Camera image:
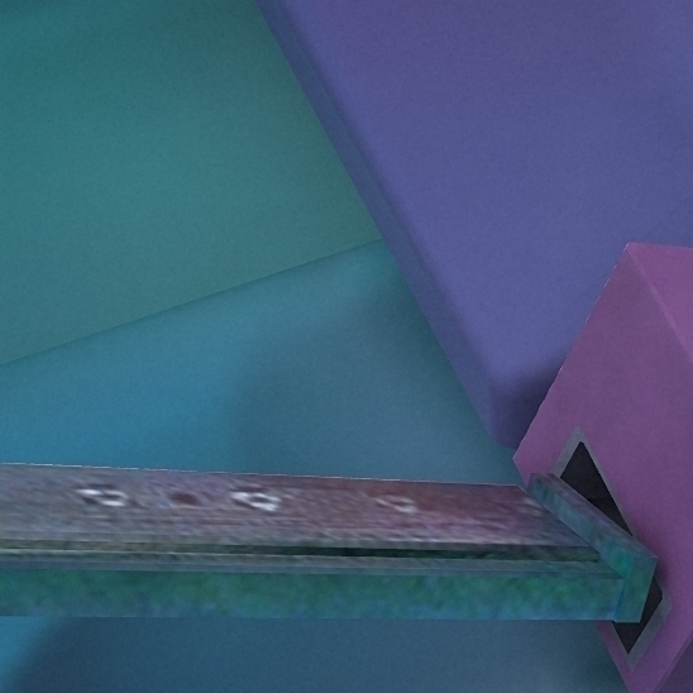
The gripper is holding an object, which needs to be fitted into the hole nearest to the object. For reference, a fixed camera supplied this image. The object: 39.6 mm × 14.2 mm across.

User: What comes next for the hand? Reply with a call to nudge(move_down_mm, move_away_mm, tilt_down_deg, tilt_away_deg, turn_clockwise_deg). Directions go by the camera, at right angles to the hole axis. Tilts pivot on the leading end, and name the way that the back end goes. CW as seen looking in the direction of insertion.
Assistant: nudge(0.1, 0.2, 1, 1, 22)
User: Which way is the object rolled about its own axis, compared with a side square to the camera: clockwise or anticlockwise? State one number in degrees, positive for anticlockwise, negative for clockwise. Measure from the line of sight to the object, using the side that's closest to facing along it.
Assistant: -24
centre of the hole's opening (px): (604, 545)
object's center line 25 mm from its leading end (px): (486, 541)
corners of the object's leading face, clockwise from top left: (554, 471), (659, 554), (639, 622), (537, 536)
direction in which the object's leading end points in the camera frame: [0.81, 0.02, 0.58]
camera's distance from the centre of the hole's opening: 48.0 cm
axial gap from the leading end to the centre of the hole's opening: 2.1 mm
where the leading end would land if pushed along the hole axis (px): (605, 544)
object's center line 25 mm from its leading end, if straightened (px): (485, 544)
